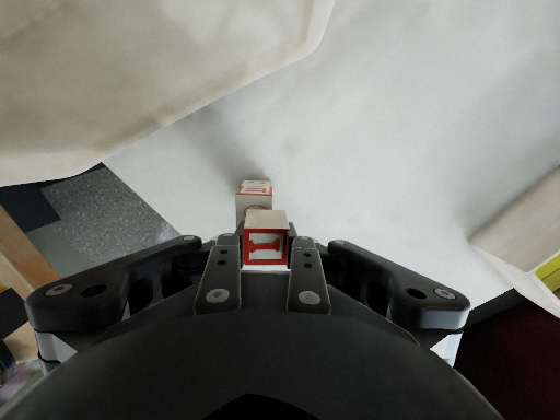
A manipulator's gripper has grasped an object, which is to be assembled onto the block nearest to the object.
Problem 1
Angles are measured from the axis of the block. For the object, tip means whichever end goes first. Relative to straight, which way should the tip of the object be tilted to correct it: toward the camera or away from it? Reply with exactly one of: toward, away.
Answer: away
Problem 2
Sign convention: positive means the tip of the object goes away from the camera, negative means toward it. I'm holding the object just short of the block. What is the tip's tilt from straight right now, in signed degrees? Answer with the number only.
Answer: -4.8
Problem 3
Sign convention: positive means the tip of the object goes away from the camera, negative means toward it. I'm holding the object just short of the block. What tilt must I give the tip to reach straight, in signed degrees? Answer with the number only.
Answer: 4.8
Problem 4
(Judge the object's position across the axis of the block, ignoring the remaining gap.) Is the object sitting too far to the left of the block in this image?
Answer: No
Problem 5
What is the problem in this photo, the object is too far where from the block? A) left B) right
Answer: B
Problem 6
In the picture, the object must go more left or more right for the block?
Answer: More left
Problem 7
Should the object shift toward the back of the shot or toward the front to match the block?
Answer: Toward the front
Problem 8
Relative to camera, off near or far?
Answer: Far
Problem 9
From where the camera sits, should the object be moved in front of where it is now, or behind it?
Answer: in front
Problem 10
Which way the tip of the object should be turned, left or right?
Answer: It should be turned to the right.
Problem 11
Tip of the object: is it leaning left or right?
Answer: Left.
